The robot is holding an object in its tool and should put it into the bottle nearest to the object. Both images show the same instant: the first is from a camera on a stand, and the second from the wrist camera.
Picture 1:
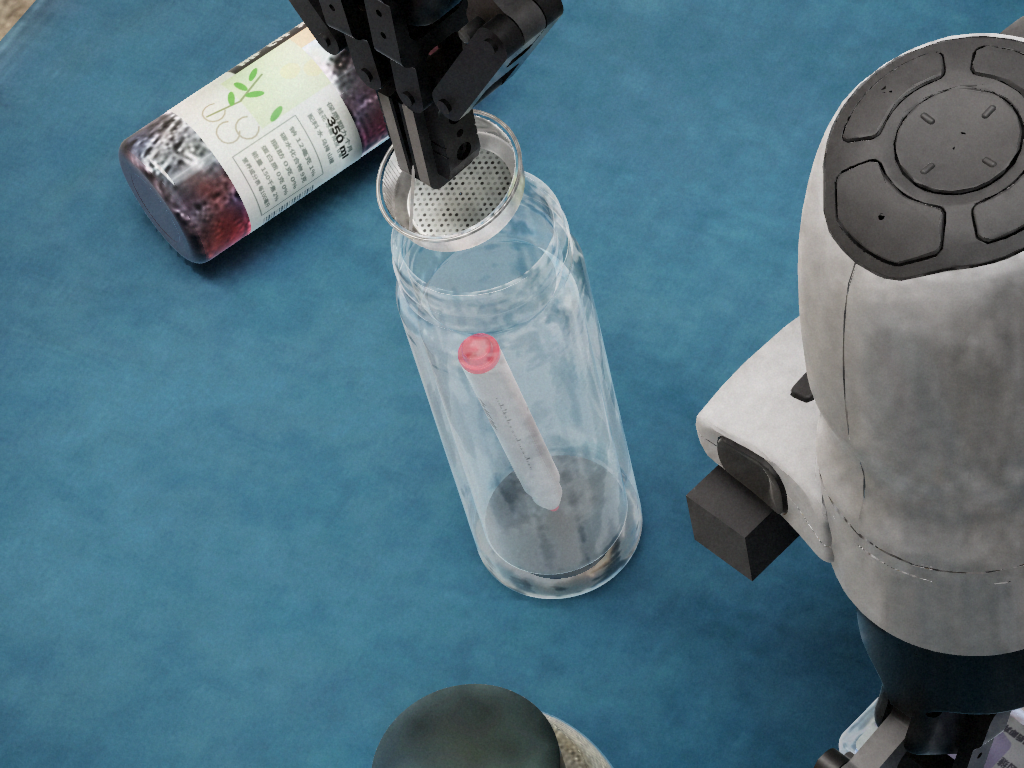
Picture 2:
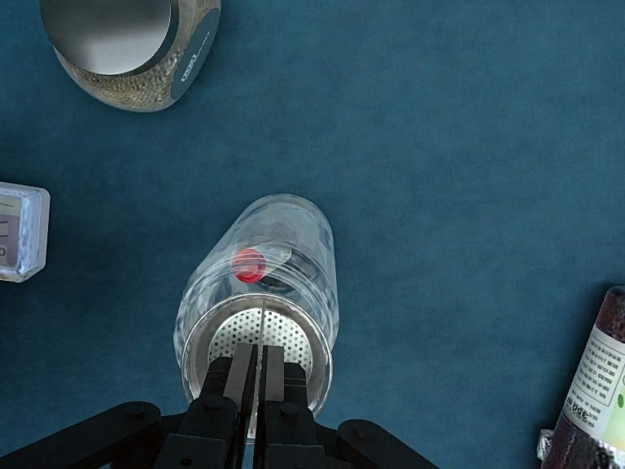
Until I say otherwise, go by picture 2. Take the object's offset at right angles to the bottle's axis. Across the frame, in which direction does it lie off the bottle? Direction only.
right
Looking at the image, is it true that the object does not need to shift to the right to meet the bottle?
Yes
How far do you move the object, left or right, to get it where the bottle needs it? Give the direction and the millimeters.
5 mm left
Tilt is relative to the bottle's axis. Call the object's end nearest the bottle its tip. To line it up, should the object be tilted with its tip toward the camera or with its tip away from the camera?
Tilt it 12° with its tip toward the camera.
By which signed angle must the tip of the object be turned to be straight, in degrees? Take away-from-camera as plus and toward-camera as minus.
-12°
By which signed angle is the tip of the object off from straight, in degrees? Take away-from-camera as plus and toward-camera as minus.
+12°
